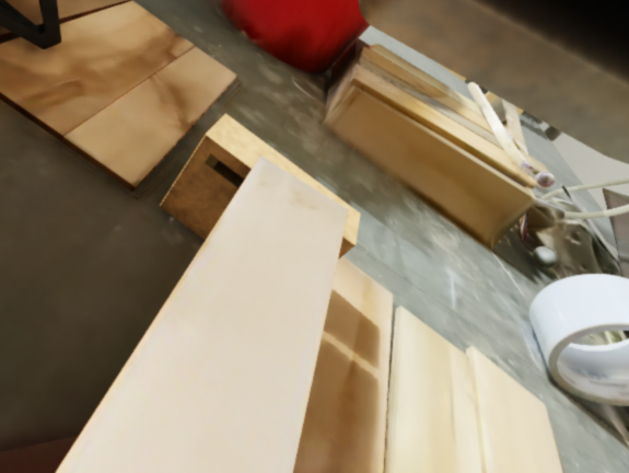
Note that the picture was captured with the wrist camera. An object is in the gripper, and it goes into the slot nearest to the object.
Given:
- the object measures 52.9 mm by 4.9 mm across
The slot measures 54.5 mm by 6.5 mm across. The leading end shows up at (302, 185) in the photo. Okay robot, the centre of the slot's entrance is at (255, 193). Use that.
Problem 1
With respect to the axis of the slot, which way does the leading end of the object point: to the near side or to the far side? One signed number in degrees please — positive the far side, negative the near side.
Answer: 1
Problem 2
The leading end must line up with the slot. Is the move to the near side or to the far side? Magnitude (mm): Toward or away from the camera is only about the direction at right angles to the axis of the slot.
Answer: 19.6 mm to the far side
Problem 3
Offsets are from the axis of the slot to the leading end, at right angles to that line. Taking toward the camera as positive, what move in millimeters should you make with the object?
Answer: -19.6 mm
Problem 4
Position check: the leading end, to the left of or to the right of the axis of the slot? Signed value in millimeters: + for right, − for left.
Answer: 20.4
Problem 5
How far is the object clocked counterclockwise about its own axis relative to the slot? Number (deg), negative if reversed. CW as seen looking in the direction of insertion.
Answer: 7
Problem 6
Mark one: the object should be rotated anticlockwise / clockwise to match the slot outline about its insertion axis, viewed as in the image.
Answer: clockwise
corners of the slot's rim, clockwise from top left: (218, 160), (298, 219), (291, 226), (212, 168)
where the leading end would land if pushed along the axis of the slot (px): (302, 183)
